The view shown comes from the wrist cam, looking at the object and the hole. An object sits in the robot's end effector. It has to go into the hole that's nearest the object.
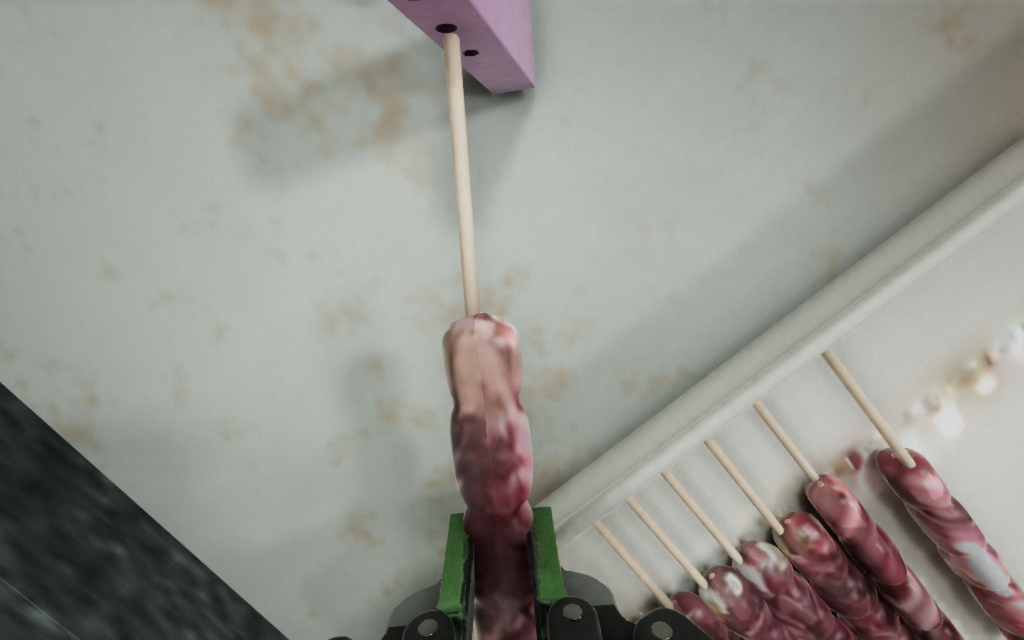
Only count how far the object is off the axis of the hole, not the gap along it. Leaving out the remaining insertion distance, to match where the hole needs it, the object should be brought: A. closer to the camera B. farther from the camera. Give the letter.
B
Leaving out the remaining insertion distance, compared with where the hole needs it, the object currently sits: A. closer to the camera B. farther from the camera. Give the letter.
A
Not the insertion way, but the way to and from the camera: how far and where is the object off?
2 mm too close to the camera
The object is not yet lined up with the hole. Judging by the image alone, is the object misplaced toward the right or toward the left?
Toward the right
